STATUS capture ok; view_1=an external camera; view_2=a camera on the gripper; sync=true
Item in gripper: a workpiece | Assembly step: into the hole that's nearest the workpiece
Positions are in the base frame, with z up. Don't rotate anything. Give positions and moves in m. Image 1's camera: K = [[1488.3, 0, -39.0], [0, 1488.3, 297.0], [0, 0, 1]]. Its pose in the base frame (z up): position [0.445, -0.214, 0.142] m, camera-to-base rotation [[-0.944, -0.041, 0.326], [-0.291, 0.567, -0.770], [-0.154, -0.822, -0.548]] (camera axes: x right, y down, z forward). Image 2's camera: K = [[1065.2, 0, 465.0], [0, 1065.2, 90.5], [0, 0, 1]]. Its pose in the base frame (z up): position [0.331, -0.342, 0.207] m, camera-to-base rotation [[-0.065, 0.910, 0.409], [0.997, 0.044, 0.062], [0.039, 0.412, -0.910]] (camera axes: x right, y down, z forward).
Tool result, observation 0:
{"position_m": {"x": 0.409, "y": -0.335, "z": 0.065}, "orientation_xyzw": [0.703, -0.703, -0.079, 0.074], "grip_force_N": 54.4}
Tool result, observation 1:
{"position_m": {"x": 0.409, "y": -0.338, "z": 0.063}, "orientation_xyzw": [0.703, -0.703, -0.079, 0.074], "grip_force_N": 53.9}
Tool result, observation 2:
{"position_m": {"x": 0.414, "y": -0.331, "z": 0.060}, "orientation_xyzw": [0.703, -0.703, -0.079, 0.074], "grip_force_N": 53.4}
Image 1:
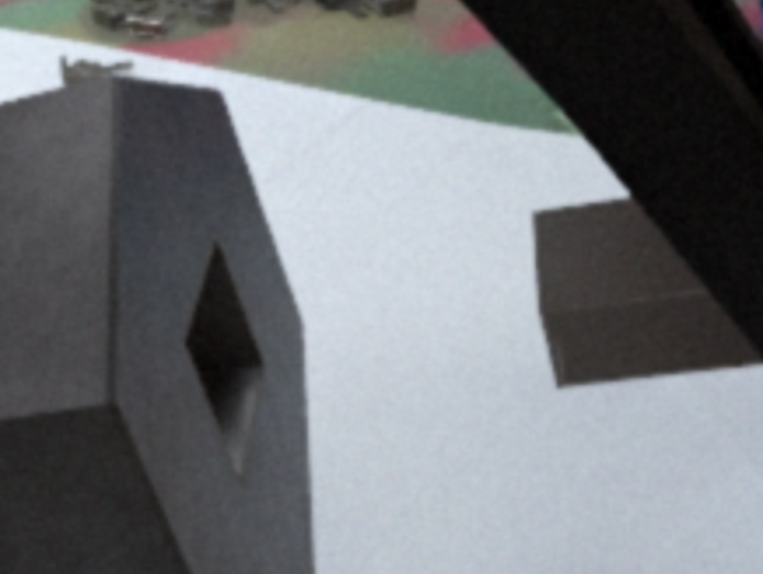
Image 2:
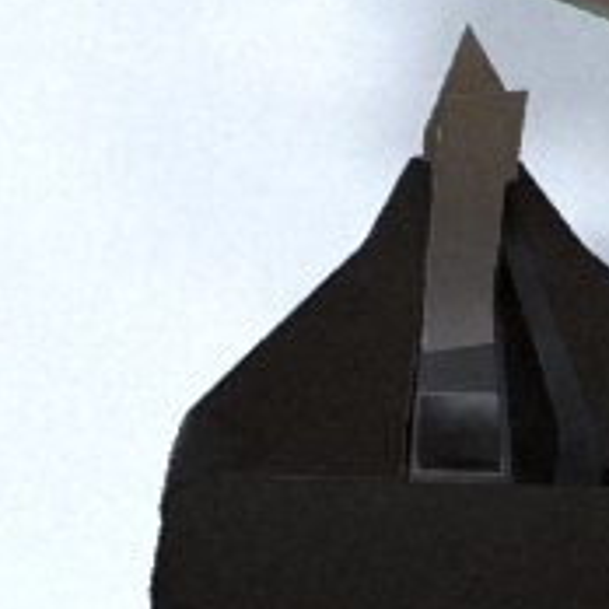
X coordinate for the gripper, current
0.414

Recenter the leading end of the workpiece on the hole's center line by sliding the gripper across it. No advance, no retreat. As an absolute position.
{"x": 0.415, "y": -0.327, "z": 0.062}
